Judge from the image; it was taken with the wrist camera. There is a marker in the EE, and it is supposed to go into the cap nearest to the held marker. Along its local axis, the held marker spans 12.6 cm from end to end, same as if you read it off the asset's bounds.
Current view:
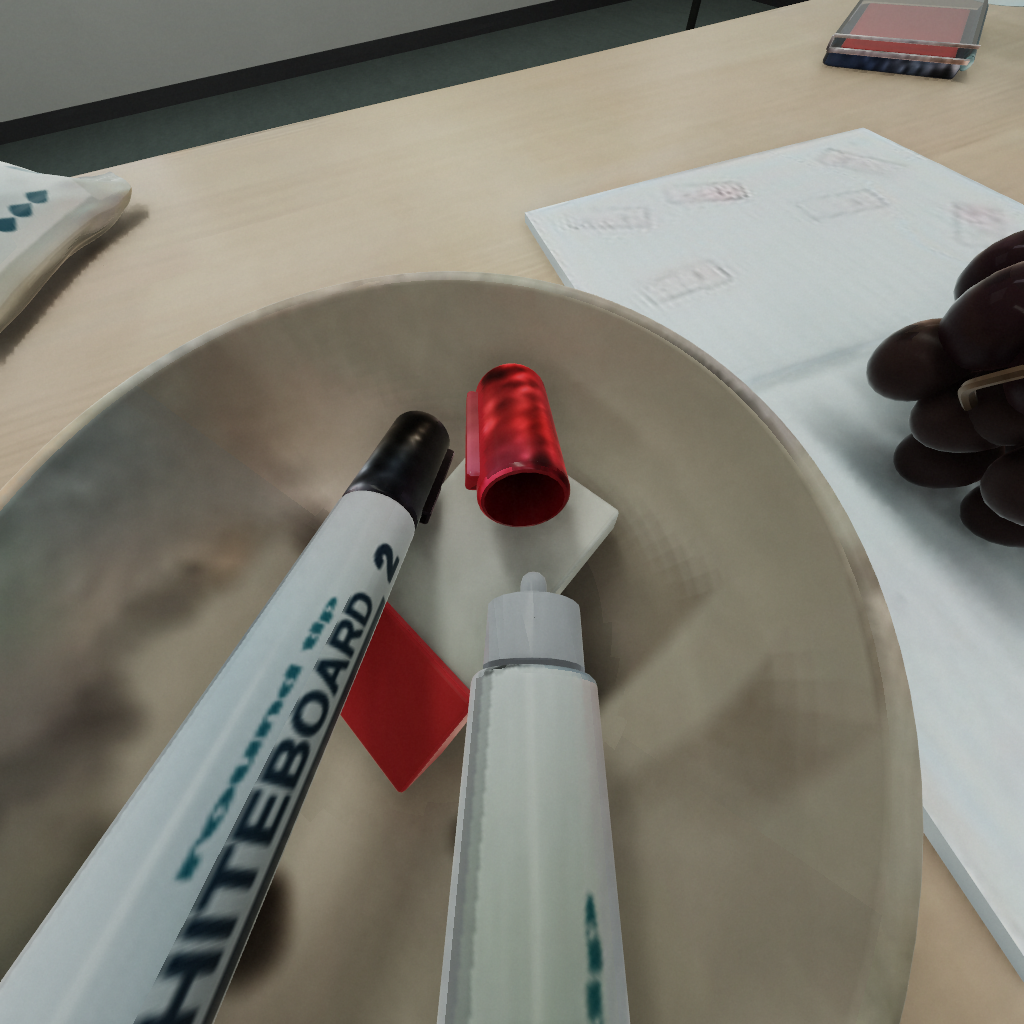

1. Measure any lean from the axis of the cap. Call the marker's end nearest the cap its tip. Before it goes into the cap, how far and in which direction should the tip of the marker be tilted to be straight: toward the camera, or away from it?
2° away from the camera

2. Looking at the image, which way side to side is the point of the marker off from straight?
Right
